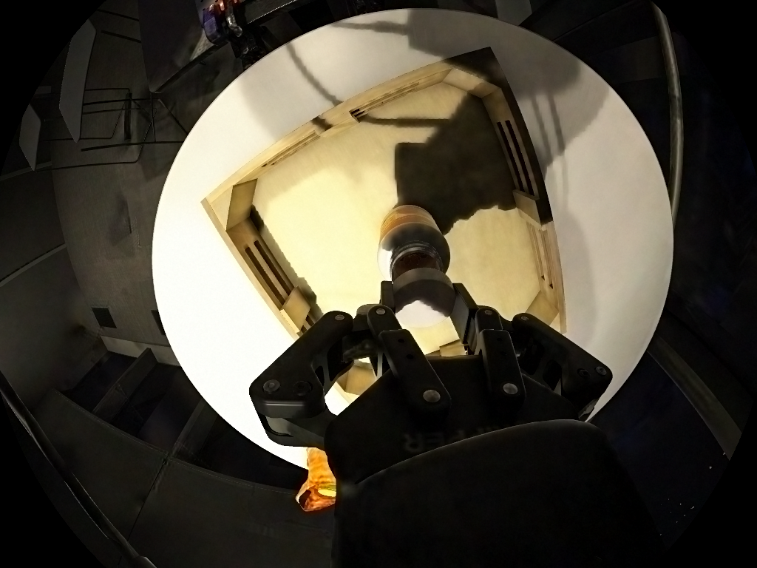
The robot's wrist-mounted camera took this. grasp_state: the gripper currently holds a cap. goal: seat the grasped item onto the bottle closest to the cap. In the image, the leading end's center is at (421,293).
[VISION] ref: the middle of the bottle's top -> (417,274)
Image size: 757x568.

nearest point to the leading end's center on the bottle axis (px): (419,286)
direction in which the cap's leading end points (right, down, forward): [0.00, -0.63, 0.78]
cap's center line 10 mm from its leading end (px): (423,304)
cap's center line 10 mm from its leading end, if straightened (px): (423,302)
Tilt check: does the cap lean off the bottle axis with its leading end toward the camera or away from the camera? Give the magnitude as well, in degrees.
11° toward
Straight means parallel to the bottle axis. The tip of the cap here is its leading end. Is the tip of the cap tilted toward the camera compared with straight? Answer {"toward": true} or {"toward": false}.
{"toward": true}
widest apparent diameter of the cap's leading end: 64 px
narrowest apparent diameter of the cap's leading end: 48 px
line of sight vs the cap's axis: 42°
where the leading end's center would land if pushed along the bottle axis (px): (418,281)
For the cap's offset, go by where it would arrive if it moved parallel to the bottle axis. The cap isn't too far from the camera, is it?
Yes, it is.
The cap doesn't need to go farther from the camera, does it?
No, it doesn't.
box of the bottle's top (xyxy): [391, 250, 442, 296]
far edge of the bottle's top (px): (421,296)
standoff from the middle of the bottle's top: 17.3 mm
